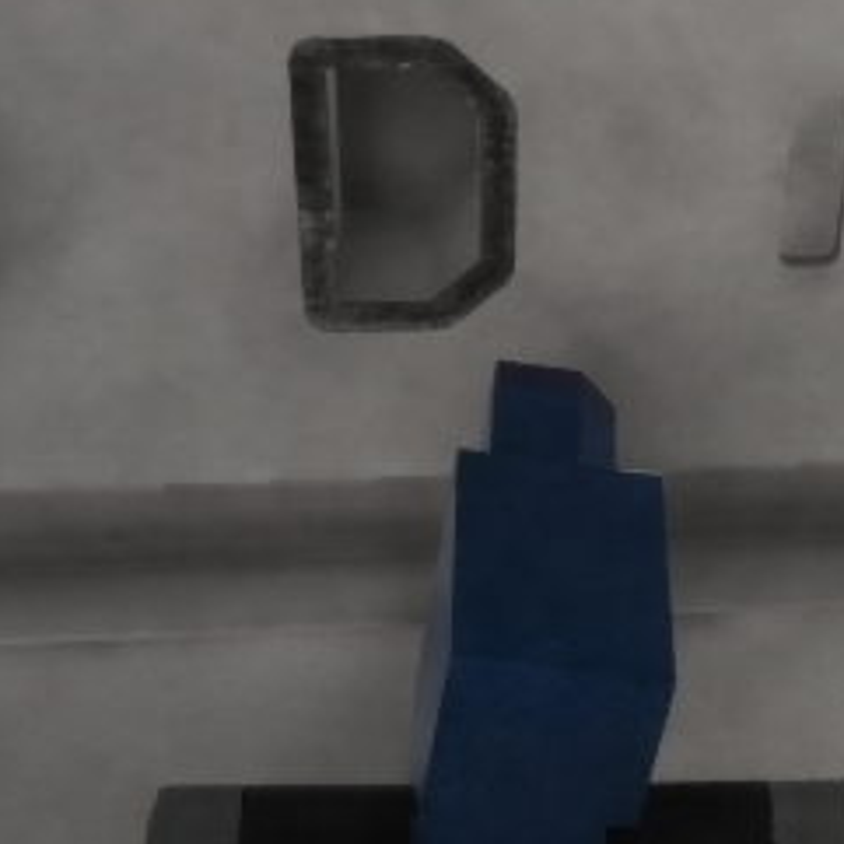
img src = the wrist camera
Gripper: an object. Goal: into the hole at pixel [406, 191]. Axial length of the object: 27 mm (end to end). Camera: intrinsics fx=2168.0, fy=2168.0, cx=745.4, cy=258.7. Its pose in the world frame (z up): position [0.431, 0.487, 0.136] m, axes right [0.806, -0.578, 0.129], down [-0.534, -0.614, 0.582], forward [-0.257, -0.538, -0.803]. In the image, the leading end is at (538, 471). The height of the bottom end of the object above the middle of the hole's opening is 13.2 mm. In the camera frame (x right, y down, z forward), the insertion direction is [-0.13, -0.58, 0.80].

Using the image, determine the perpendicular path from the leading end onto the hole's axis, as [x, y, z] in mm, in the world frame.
[2.2, 15.5, 0.0]

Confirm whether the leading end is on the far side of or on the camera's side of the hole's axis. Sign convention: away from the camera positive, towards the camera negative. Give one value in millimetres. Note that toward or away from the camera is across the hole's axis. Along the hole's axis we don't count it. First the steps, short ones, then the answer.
Leading end at (538, 471), hole at (406, 191)
Gap along the axis ≈ 13.2 mm
Pushed straight in, it lands at (528, 347)
Its miss has a component of 160.7 px away from the camera
Scale that way ≈ 11.84 px/mm
Offset = 160.7 / 11.84 = 13.6 mm
So: 13.6

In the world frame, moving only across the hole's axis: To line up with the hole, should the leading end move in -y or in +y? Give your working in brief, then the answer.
Move right ≈ -7.8 mm, along [0.79, -0.61, 0.00]
Move away from the camera ≈ -13.6 mm, along [-0.61, -0.79, 0.00]
y: -7.8 × -0.61 + -13.6 × -0.79 = 15.5 mm
So: +y

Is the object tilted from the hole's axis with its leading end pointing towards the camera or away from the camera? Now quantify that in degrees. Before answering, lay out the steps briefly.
Leading end at (538, 471)
20 mm back along its center line: (526, 701)
If it were straight, that would be at (556, 698)
The difference has a component of 1.5 px away from the camera
At about 11.95 px/mm, that's 1.5 / 11.95 = 0.1 mm
Its tail end leans asin(0.1 / 20) = 0° that way
So: 0°

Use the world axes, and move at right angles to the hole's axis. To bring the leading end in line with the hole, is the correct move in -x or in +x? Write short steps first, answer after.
Move right ≈ -7.8 mm, along [0.79, -0.61, 0.00]
Move away from the camera ≈ -13.6 mm, along [-0.61, -0.79, 0.00]
x: -7.8 × 0.79 + -13.6 × -0.61 = 2.1 mm
So: +x

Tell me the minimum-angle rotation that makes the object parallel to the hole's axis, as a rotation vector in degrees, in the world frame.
[3, 4, 0]

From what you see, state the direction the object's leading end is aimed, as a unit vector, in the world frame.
[0.07, -0.05, -1.00]

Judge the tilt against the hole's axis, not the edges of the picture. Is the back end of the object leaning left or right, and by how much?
Left, 5°

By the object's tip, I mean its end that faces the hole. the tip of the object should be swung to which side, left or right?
left
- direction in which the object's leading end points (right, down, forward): [-0.04, -0.59, 0.81]
